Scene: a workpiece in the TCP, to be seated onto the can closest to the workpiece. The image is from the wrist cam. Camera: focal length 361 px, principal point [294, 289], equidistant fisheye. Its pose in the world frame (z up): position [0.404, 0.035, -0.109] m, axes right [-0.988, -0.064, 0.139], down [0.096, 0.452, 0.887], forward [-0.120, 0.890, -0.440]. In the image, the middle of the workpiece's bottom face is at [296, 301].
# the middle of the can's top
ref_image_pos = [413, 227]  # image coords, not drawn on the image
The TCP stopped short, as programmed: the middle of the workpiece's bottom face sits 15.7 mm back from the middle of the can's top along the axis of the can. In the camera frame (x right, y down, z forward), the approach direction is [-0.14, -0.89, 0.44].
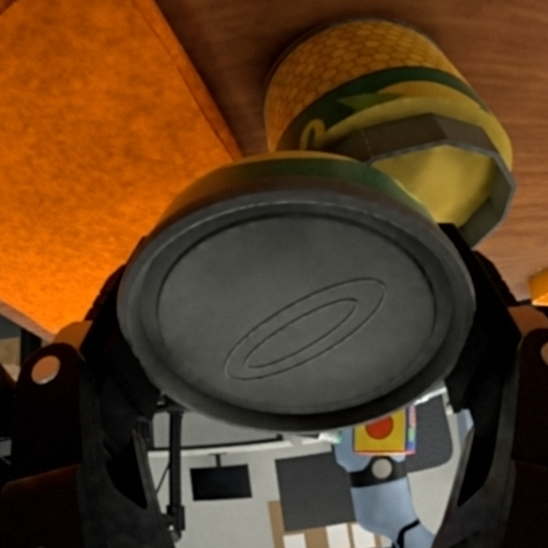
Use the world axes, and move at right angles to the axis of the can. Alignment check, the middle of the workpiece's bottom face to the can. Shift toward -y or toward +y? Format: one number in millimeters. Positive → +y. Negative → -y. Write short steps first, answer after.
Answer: Move to the right ≈ 29.0 mm, along [-0.94, -0.35, 0.00]
Move further from the camera ≈ 9.8 mm, along [-0.35, 0.94, 0.00]
y: 29.0 × -0.35 + 9.8 × 0.94 = -0.9 mm
Final answer: -0.9
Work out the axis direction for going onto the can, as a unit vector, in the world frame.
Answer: [0.00, 0.00, -1.00]
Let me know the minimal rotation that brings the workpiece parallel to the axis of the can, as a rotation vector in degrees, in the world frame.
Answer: [-21, -9, 0]
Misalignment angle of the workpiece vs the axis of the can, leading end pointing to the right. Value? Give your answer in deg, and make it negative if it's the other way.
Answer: 1
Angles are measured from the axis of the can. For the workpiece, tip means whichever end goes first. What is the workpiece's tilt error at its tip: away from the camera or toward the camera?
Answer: The tip is off by 23° away from the camera.
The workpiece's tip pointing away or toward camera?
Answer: away
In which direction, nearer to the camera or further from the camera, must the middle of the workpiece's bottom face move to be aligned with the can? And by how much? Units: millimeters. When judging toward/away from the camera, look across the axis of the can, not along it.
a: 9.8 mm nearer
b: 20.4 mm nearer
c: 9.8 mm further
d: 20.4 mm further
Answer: c
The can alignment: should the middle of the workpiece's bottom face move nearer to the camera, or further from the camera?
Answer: further
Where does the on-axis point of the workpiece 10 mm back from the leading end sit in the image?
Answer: [296, 339]
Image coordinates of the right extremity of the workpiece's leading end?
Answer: [448, 264]
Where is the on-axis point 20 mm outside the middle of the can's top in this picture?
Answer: [438, 302]
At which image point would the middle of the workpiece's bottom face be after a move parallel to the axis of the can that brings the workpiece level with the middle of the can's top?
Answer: [286, 237]
